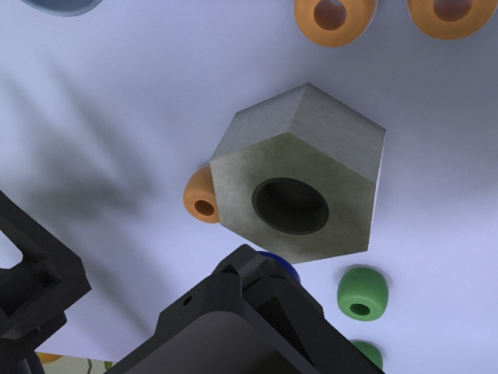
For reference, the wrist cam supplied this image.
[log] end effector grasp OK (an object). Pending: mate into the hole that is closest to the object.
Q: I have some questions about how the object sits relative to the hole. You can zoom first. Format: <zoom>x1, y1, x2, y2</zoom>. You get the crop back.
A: <zoom>220, 160, 390, 330</zoom>
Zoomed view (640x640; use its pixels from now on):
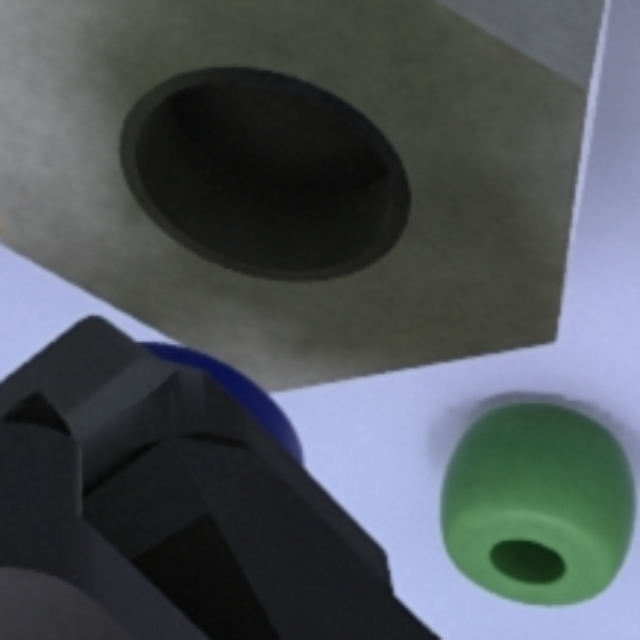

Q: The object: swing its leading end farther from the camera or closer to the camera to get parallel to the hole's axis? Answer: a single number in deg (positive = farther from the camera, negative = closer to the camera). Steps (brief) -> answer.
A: Leading end at (202, 412)
10 mm back along its center line: (162, 484)
If it were straight, that would be at (177, 487)
The difference has a component of 3.7 px farther from the camera
At about 5.32 px/mm, that's 3.7 / 5.32 = 0.7 mm
Its rear end leans asin(0.7 / 10) = 4° that way, so its leading end points closer to the camera
So: 4

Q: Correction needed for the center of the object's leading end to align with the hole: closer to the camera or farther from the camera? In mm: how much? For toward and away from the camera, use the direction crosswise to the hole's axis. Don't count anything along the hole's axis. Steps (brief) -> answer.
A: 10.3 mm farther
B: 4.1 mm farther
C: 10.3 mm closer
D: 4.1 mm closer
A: Leading end at (202, 412), hole at (261, 179)
Gap along the axis ≈ 25.7 mm
Pushed straight in, it lands at (259, 242)
Its miss has a component of 59.9 px farther from the camera
Scale that way ≈ 5.79 px/mm
Offset = 59.9 / 5.79 = 10.3 mm
So: C

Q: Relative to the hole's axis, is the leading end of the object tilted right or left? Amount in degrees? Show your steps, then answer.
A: Leading end at (202, 412)
10 mm back along its center line: (162, 484)
If it were straight, that would be at (177, 487)
The difference has a component of 14.6 px left
At about 9.66 px/mm, that's 14.6 / 9.66 = 1.5 mm
Its rear end leans asin(1.5 / 10) = 9° that way, so its leading end points right
So: 9 degrees right
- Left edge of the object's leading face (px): (100, 360)
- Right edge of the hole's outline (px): (388, 222)
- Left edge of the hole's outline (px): (136, 137)
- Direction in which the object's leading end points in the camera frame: [0.45, -0.65, 0.61]
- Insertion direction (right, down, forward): [0.30, -0.66, 0.69]
